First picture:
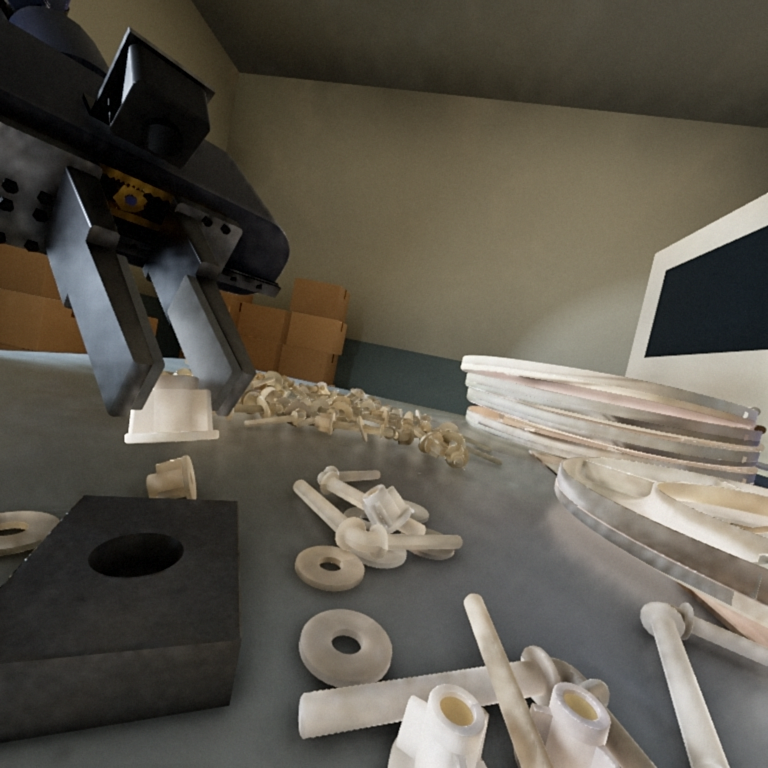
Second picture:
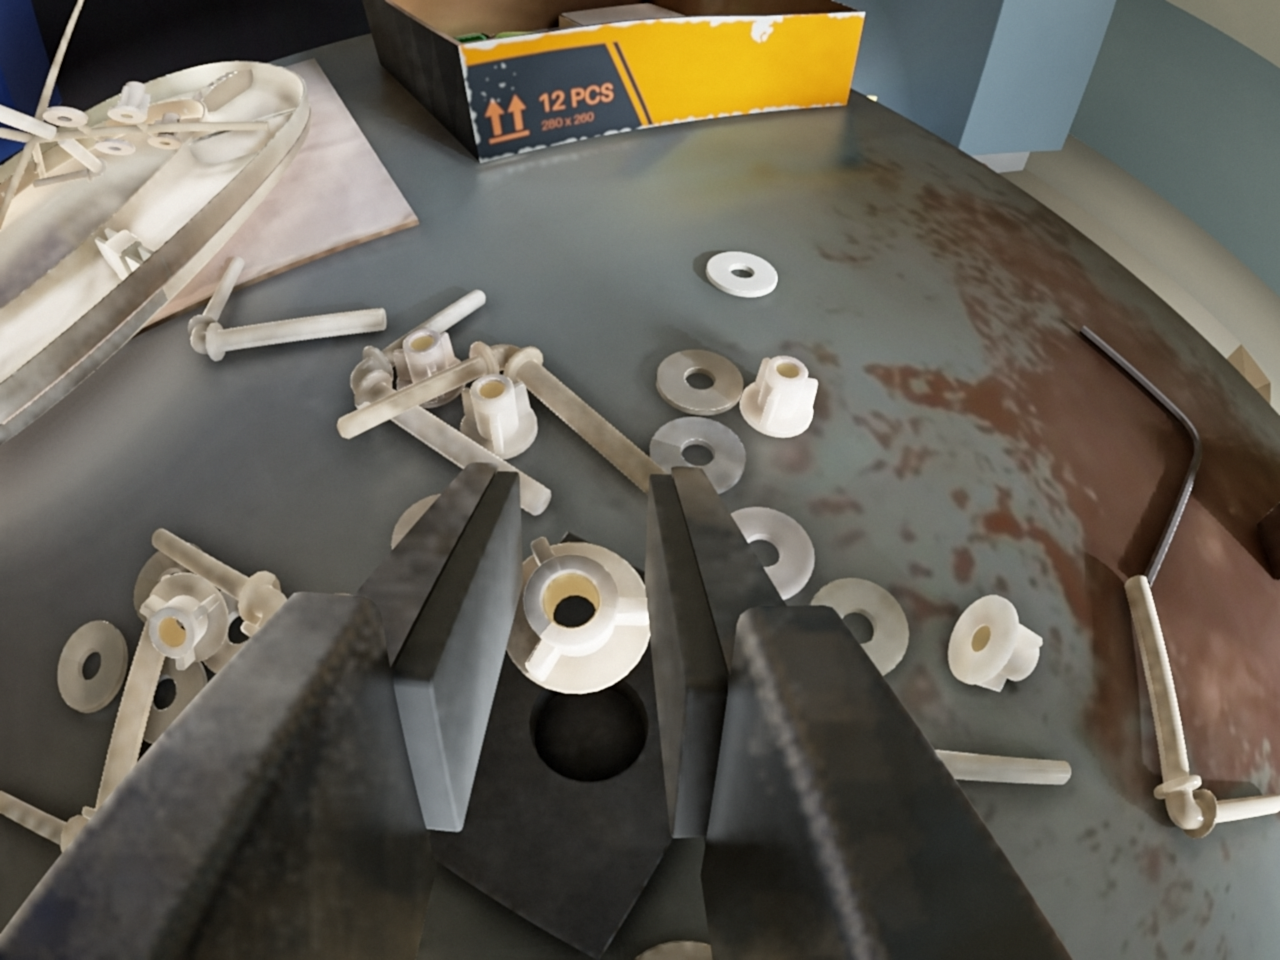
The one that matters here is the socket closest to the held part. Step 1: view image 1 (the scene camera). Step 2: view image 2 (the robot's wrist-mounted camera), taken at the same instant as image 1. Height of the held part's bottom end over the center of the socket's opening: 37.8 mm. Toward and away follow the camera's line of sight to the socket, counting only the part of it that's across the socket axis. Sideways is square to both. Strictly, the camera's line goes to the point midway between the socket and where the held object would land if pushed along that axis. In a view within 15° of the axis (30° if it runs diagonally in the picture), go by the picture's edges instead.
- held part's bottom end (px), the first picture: (174, 440)
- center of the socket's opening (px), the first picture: (138, 553)
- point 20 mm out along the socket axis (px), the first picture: (149, 490)
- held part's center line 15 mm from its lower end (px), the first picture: (175, 389)
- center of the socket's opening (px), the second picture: (588, 724)
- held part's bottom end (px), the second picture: (575, 618)
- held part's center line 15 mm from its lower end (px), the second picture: (572, 603)
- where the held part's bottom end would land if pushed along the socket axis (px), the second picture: (582, 690)
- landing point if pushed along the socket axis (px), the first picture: (153, 563)

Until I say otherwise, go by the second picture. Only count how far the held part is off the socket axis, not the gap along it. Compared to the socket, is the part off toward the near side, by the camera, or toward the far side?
Toward the far side, 7.5 mm.

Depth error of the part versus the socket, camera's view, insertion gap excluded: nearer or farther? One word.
farther

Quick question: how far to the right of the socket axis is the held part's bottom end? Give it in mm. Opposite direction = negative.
-0.5

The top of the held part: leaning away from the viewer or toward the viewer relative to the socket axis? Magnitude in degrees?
toward, 17 degrees

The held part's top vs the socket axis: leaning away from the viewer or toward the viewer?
toward
